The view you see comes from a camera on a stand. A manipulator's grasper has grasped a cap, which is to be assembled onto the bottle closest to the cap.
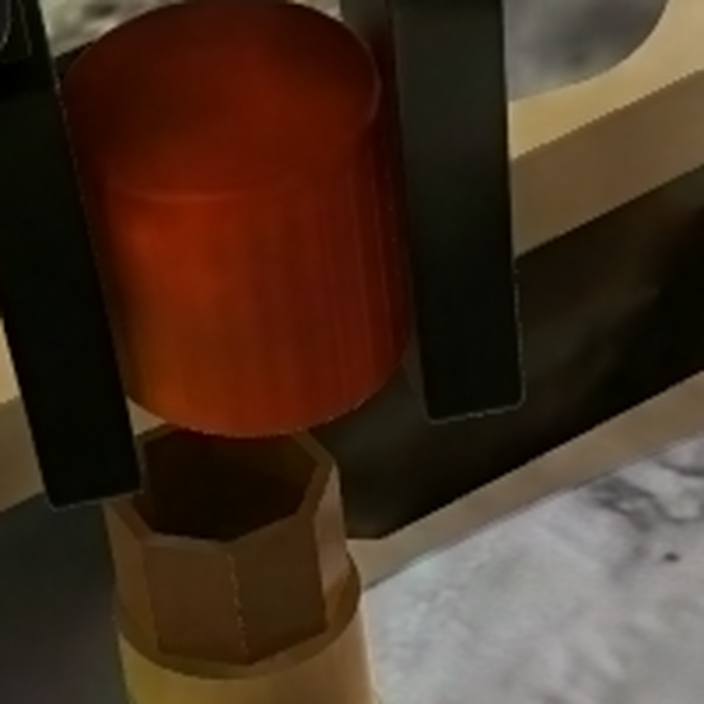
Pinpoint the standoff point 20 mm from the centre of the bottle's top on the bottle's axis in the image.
[184, 271]

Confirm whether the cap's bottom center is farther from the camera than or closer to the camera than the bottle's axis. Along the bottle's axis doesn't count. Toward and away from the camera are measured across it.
closer

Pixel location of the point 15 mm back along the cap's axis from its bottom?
[230, 170]

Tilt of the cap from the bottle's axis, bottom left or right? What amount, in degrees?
0.4° left

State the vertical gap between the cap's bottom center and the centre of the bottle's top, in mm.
18.6

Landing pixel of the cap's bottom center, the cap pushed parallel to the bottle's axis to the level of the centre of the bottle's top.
[277, 516]

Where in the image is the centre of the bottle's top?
[216, 476]

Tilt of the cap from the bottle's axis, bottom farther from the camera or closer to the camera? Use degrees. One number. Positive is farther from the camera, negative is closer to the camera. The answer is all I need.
10.5

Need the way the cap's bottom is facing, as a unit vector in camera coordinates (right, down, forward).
[0.17, 0.75, 0.64]

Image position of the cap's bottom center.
[250, 321]
